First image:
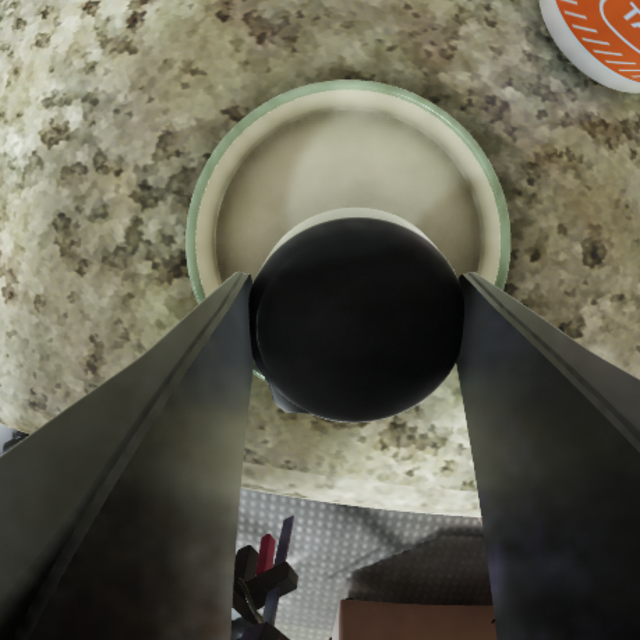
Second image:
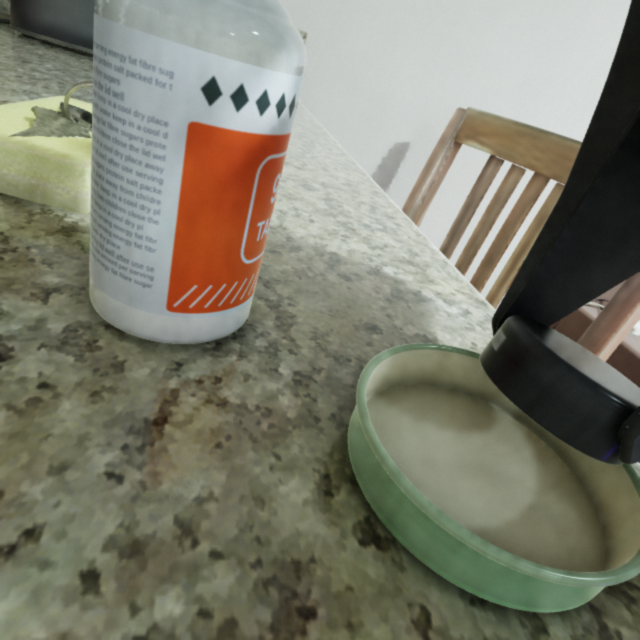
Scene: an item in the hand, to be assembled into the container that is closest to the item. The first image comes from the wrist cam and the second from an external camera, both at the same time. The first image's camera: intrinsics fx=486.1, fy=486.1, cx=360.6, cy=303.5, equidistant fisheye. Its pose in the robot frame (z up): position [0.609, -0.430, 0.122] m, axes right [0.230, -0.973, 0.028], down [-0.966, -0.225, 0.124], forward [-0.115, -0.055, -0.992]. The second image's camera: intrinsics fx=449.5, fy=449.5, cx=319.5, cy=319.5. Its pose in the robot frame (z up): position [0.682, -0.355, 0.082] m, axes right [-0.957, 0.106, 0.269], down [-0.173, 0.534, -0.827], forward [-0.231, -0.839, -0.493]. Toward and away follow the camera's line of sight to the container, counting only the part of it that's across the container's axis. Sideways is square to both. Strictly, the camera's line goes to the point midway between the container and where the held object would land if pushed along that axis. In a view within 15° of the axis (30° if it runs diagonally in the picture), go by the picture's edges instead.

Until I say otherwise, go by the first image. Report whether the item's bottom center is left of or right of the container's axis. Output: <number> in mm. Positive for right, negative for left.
1.3
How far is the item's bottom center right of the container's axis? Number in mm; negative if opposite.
1.3
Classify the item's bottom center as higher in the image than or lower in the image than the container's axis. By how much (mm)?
12.9 mm lower
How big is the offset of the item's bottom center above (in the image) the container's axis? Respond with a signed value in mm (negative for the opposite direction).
-12.9
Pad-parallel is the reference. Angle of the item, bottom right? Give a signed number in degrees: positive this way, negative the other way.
1
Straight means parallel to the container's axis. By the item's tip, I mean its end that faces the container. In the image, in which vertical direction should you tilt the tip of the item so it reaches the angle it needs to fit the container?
Down
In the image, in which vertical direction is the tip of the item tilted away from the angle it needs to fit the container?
Up
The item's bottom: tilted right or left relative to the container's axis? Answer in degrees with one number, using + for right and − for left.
-1
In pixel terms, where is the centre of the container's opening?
(348, 241)
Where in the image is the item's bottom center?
(354, 304)
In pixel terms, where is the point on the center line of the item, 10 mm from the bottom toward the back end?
(356, 323)
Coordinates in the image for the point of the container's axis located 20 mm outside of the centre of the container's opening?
(348, 241)
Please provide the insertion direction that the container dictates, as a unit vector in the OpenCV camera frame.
[-0.03, -0.12, 0.99]
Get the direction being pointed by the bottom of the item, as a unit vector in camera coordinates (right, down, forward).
[-0.04, -0.35, 0.93]
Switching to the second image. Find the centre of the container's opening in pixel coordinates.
(499, 430)
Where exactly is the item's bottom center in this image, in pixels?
(547, 403)
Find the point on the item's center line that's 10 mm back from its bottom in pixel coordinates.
(574, 373)
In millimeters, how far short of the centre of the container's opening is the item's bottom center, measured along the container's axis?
7.3 mm
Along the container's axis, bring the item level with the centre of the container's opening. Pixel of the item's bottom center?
(533, 424)
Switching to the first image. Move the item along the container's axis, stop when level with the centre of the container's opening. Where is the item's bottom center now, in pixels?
(354, 300)
